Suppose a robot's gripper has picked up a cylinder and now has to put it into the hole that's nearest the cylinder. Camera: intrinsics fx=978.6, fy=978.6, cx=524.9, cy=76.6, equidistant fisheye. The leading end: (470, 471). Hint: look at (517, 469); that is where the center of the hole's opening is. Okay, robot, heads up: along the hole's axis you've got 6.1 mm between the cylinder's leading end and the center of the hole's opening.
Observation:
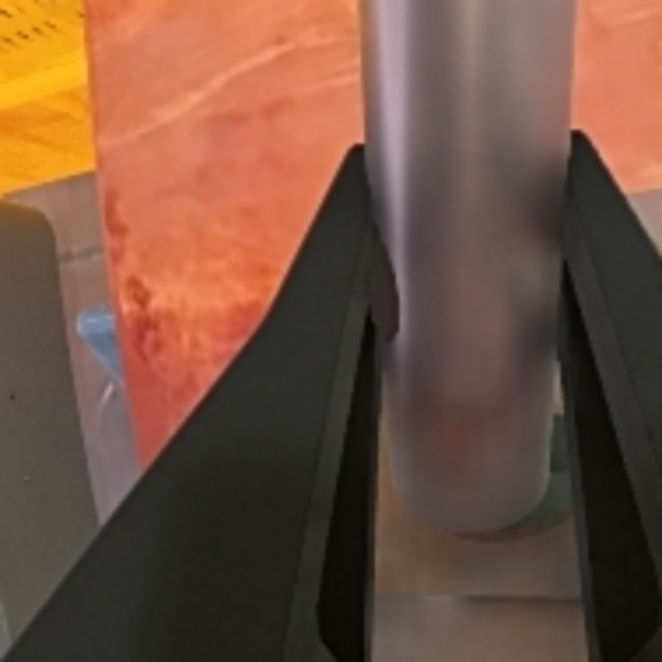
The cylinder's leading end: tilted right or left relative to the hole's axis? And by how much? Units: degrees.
left, 15 degrees
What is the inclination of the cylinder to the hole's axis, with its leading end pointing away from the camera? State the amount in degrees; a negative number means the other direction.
13
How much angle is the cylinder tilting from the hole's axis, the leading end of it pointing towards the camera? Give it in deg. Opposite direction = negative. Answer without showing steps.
-13
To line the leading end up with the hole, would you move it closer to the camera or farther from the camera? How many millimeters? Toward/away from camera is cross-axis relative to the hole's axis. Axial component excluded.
farther, 3.8 mm
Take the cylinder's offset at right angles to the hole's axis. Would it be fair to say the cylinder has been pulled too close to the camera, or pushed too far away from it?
pulled
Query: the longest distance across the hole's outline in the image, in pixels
170 px
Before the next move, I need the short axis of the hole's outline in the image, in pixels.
107 px
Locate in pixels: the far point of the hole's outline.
(495, 423)
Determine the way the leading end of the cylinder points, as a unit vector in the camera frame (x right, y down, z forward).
[-0.03, 0.89, 0.45]
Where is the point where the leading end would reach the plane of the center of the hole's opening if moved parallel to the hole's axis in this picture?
(483, 500)
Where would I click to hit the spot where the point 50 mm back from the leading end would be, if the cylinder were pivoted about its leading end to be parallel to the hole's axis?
(340, 172)
